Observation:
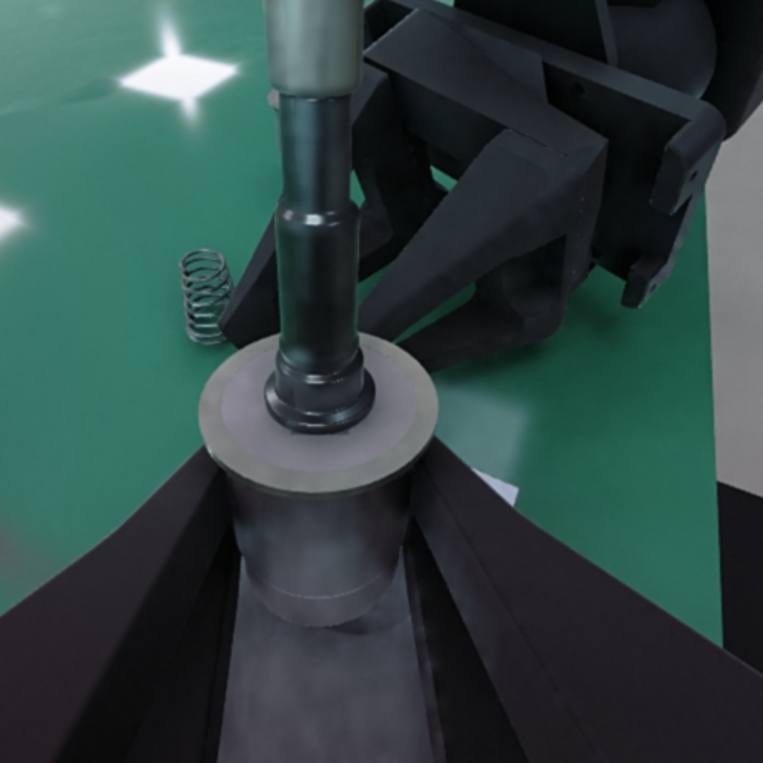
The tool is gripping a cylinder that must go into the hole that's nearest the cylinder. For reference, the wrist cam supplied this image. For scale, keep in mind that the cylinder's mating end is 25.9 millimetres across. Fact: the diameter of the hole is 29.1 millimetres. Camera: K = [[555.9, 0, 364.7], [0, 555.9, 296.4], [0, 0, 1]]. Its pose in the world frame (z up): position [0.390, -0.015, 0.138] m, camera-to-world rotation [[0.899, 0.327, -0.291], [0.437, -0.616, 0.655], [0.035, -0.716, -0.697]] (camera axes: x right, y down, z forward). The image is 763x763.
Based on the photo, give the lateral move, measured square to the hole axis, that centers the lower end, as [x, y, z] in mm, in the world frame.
[3.1, 7.8, 0.0]
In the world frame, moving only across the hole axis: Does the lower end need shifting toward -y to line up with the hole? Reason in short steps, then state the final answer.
Move to the right ≈ 6.3 mm, along [0.89, 0.45, 0.00]
Move away from the viewer ≈ 5.6 mm, along [-0.45, 0.89, 0.00]
y: 6.3 × 0.45 + 5.6 × 0.89 = 7.8 mm
Answer: no
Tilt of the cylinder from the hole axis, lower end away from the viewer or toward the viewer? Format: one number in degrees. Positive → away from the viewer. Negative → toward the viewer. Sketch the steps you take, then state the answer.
Lower end at (322, 549)
50 mm back along its center line: (318, 278)
If it were straight, that would be at (313, 345)
The difference has a component of 74.2 px away from the viewer
At about 6.77 px/mm, that's 74.2 / 6.77 = 11.0 mm
Its top leans asin(11.0 / 50) = 13° that way, so its lower end points toward the viewer
Answer: -13
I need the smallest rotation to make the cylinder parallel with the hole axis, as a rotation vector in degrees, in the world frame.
[11, 6, 0]
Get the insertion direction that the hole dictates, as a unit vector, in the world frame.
[0.00, 0.00, -1.00]
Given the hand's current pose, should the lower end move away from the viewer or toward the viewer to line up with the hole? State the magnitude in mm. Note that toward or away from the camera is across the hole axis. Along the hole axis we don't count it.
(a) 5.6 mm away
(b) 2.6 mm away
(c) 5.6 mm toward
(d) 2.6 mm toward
a
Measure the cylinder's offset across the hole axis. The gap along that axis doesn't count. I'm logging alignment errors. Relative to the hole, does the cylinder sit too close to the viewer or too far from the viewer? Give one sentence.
It sits too close to the viewer.
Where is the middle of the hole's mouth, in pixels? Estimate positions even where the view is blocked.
(359, 544)
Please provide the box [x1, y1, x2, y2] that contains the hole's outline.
[279, 471, 438, 635]
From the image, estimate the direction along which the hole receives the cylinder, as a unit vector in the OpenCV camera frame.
[-0.03, 0.72, 0.70]
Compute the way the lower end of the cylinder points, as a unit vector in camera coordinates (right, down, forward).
[-0.03, 0.85, 0.52]
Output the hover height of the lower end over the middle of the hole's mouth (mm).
12.2 mm
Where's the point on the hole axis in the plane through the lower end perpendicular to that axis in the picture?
(361, 515)
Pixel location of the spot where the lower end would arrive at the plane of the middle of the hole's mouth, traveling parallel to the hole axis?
(323, 577)
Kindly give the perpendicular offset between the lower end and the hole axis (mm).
8.4 mm
